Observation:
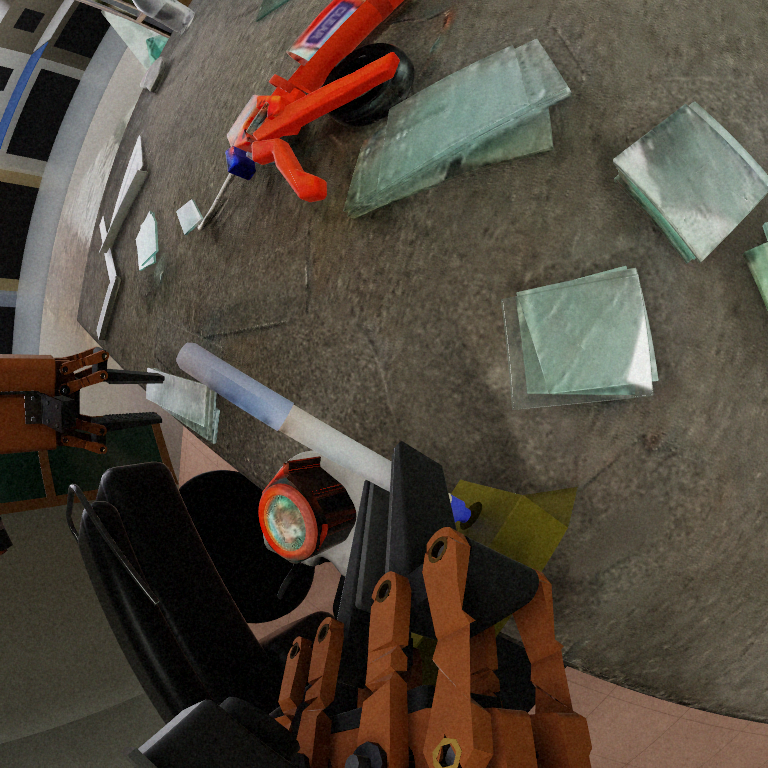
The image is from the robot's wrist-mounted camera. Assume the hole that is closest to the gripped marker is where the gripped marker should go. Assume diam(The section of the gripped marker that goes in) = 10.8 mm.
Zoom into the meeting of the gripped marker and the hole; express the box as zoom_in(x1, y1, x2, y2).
zoom_in(420, 460, 520, 560)
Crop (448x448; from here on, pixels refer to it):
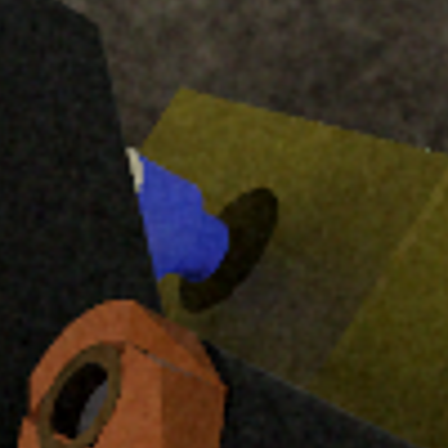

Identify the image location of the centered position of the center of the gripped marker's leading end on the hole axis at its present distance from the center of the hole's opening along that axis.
[216, 241]

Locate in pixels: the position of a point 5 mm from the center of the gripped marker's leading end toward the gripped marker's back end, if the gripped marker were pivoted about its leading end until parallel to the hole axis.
[166, 225]

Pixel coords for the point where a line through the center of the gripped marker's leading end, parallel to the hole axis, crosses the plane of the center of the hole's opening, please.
[216, 258]

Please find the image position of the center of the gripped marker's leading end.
[205, 250]

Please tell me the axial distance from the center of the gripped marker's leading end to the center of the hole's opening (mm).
1.5

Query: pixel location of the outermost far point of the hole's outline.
[202, 232]

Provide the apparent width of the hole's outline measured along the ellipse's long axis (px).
148

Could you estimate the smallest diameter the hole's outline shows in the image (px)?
62

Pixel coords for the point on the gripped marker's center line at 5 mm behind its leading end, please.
[167, 231]

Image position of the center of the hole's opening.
[228, 249]

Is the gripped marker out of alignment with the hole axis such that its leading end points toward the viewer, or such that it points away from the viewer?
Away

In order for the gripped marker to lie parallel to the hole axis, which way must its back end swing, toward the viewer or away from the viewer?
Away
